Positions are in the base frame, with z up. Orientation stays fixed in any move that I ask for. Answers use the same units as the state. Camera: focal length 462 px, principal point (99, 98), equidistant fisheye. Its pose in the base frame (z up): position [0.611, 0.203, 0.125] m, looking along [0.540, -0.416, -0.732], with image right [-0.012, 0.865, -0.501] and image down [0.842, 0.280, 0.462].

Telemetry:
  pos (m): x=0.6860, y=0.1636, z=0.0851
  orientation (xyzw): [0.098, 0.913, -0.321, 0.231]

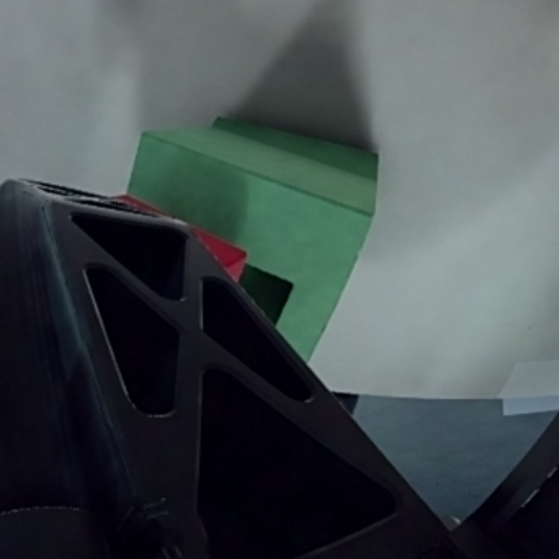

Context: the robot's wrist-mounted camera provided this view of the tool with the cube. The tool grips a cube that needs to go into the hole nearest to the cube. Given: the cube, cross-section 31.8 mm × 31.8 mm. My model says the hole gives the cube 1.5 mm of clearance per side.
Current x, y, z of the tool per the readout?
x=0.6860, y=0.1636, z=0.0851

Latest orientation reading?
[0.098, 0.913, -0.321, 0.231]

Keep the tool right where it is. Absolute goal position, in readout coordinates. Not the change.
x=0.6860, y=0.1636, z=0.0851
